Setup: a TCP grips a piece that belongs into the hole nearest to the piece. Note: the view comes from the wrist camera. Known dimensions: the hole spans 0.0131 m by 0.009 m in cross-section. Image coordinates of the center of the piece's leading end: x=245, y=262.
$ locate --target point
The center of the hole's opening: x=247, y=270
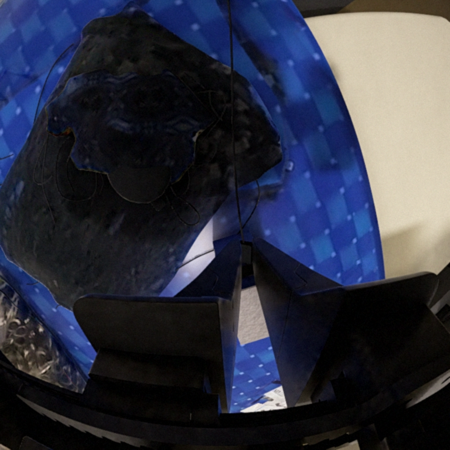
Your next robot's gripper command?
Tilt the piece's rear end 13° left and 4° farther from the camera, pivoting on its leading end. Turn it 33° counterclockwise, as seen from its rear end. Then slide it straight in.
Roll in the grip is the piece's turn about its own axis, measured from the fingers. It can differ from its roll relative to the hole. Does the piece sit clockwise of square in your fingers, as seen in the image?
Yes
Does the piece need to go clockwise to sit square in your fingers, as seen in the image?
No
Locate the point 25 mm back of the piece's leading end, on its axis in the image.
x=245, y=215
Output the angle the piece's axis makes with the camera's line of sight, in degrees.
55
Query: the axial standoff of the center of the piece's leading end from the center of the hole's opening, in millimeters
4.7
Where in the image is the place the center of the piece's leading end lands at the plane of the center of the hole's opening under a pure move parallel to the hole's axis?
x=247, y=269
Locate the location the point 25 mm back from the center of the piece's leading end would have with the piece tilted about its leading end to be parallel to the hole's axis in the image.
x=232, y=215
